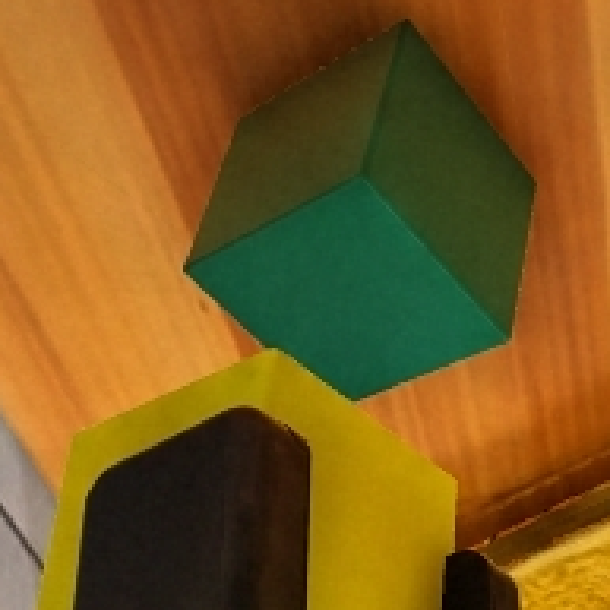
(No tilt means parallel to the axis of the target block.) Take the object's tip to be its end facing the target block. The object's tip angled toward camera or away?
toward
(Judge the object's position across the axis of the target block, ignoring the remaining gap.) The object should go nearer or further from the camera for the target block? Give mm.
Further, 5 mm.
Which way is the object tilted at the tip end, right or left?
Left
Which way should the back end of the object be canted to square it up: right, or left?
It should be canted left.
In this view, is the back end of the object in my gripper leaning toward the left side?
No
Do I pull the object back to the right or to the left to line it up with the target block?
right
